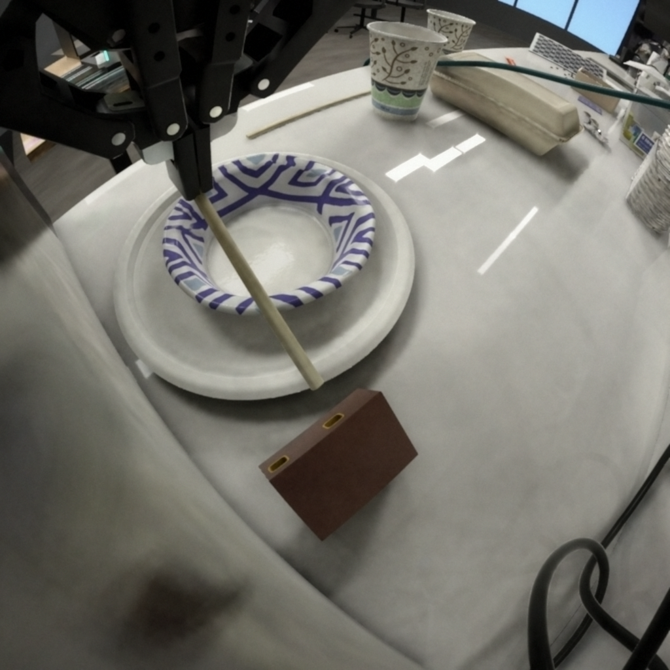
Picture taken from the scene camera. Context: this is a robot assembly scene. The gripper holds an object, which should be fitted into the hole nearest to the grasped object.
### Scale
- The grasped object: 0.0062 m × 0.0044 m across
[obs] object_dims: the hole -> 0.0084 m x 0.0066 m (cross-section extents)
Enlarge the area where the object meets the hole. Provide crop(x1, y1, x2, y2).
crop(270, 340, 380, 450)
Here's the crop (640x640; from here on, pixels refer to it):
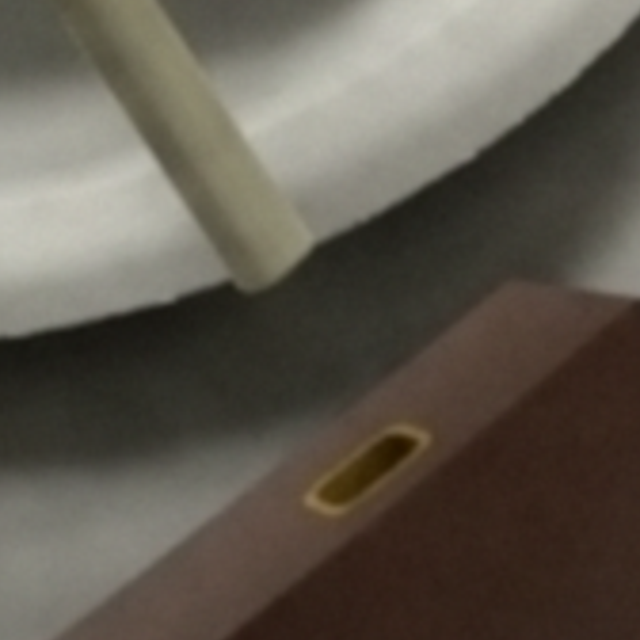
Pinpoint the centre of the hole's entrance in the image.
x=367, y=469
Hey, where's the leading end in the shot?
x=279, y=268
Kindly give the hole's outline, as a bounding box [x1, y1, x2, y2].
[314, 432, 420, 507]
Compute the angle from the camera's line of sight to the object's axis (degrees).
75.0°
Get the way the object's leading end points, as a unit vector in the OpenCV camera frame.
[0.52, 0.84, 0.16]
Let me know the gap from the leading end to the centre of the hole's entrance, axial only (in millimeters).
15.7 mm
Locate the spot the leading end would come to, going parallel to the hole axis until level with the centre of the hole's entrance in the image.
x=386, y=433
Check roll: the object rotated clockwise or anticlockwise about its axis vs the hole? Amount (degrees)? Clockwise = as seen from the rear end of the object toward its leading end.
anticlockwise, 19.9°
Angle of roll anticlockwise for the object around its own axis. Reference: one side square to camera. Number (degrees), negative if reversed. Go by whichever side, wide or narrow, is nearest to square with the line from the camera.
36.0
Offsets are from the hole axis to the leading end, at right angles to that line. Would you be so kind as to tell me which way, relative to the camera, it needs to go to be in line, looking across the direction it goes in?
Toward the camera
